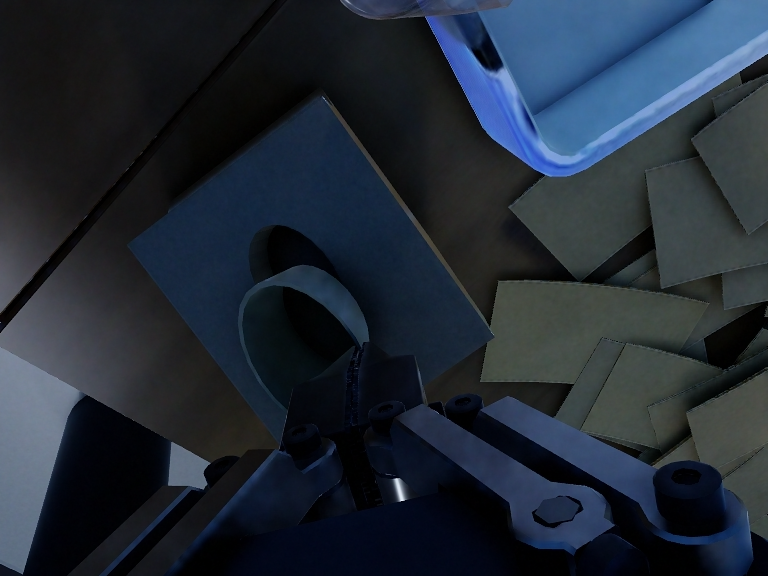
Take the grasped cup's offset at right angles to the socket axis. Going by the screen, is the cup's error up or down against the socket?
The error is down on the screen.
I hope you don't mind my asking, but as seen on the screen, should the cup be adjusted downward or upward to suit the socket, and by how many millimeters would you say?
Upward, 8.8 mm
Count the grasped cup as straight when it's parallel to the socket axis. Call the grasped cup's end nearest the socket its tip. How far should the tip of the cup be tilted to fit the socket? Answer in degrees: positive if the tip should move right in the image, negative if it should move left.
+1.6°
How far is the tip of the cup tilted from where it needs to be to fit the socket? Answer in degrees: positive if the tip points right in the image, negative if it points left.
-1.6°
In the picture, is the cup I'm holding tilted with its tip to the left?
Yes
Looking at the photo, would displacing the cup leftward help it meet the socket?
Yes
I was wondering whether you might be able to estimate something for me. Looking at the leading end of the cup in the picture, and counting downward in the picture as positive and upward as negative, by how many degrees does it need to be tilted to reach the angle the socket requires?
+3.2°
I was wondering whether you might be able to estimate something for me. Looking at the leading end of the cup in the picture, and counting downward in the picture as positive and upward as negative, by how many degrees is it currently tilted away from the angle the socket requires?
-3.2°
